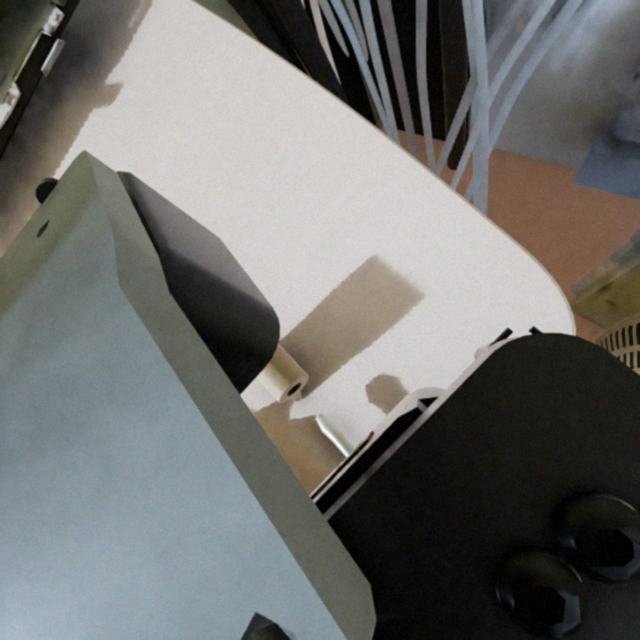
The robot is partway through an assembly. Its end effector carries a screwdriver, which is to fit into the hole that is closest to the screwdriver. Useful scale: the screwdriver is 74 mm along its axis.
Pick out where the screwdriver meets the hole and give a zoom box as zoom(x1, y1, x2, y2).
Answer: zoom(260, 350, 380, 470)
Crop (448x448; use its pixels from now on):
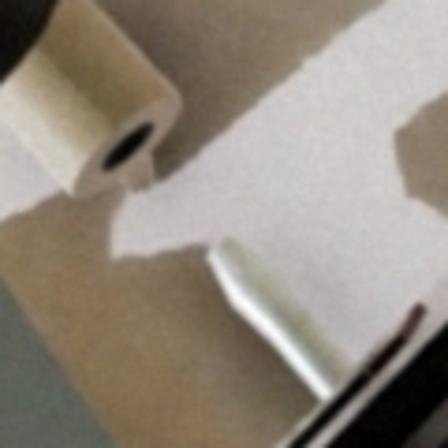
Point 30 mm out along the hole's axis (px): x=347, y=390
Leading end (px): x=219, y=247
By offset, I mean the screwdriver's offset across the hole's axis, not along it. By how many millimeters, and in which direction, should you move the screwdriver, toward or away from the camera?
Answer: 7.2 mm toward the camera
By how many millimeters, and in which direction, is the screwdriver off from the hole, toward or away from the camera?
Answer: 7.2 mm away from the camera
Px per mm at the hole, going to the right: 10.6
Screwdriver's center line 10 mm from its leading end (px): x=288, y=325
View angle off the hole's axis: 74°
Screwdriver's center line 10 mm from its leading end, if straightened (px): x=289, y=324
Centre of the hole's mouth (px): x=128, y=147
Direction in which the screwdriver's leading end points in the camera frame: [-0.66, -0.65, 0.36]
